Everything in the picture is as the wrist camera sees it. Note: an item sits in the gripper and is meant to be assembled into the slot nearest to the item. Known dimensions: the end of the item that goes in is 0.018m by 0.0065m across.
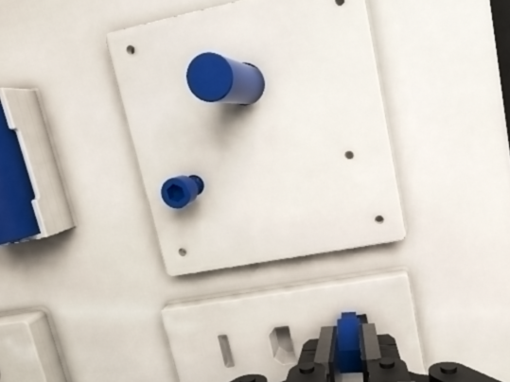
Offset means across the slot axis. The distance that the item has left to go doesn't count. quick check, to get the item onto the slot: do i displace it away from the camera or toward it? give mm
away from the camera, 2.2 mm
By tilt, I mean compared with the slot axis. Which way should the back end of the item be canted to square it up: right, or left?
It should be canted left.
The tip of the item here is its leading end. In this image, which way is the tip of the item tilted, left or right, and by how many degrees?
Left, 4 degrees
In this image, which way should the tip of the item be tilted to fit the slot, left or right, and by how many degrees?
Right, 4 degrees
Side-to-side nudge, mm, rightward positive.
5.4 mm
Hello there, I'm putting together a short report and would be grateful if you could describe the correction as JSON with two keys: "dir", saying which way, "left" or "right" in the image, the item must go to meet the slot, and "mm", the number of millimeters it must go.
{"dir": "right", "mm": 5.4}
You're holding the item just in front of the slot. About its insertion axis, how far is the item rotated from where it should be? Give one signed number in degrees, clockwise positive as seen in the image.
+7°
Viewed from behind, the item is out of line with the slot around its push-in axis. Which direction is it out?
Clockwise
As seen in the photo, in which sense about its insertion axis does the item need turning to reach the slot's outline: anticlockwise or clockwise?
anticlockwise
